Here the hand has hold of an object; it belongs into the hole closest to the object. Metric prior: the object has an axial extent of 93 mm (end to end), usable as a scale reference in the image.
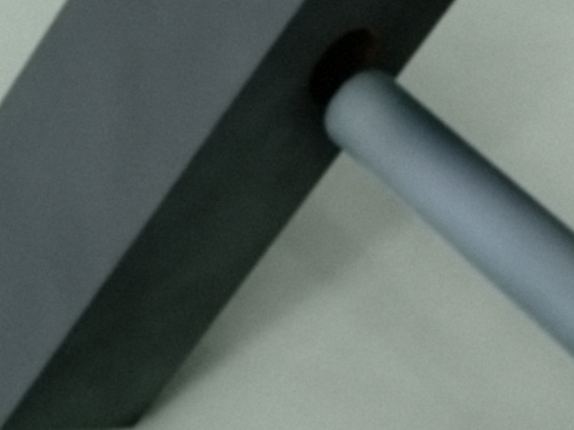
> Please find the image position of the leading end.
(351, 99)

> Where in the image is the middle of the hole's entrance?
(342, 68)

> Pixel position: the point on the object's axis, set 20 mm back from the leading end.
(472, 205)

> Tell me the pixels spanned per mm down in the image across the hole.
8.7

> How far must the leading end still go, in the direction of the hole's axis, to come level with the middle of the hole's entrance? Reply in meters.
0.0028 m

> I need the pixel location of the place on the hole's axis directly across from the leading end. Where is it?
(359, 81)

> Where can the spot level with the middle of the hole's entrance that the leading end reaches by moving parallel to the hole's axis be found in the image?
(335, 85)

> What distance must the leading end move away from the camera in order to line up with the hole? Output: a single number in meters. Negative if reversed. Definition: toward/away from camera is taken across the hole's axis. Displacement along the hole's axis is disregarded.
-0.0012

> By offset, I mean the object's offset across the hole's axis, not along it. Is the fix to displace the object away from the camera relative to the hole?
No

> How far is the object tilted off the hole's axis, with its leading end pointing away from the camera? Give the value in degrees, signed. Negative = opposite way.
0.6
